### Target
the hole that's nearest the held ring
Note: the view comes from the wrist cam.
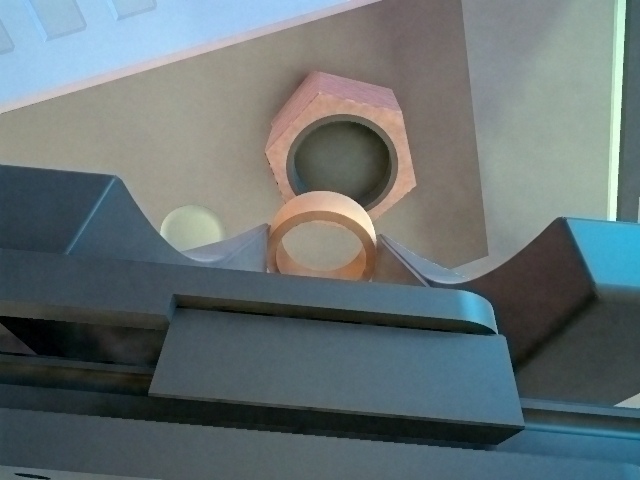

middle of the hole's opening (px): (341, 169)
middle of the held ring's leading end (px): (322, 237)
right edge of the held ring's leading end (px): (374, 237)
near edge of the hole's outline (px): (342, 120)
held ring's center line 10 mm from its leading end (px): (321, 251)
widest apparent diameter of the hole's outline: 99 px
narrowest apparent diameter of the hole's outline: 91 px
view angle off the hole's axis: 25°
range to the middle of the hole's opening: 18.1 cm
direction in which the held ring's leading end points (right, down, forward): [0.04, -0.53, 0.85]
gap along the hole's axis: 27 mm
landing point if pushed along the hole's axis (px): (323, 203)
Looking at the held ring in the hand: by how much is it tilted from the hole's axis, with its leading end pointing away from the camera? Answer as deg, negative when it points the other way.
2
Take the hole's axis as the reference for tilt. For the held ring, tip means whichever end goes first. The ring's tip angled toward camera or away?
away
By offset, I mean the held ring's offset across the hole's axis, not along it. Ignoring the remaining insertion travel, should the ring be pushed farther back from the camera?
No.
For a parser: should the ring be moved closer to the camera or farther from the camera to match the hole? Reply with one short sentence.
It should be moved closer to the camera.
